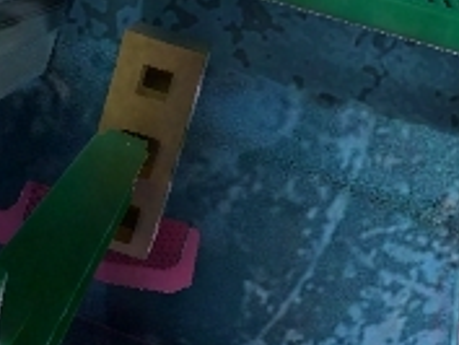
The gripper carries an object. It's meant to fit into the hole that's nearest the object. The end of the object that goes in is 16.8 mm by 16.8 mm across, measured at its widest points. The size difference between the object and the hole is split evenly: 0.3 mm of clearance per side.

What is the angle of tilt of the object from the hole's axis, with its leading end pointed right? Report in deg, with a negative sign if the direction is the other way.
-1

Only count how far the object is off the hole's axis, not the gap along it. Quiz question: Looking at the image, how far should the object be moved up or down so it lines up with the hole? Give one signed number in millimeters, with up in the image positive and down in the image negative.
-1.9 mm

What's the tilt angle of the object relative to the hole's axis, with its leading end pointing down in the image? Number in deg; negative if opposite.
-1

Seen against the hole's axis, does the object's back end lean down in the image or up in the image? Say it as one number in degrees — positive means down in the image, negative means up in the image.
1

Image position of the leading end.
(122, 152)

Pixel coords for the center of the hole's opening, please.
(134, 154)

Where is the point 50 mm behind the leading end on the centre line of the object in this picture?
(93, 198)

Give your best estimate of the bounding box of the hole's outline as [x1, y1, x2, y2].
[108, 127, 161, 180]

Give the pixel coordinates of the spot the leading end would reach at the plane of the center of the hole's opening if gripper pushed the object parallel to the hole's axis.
(125, 149)

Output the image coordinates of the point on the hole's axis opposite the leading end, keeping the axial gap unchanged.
(131, 158)
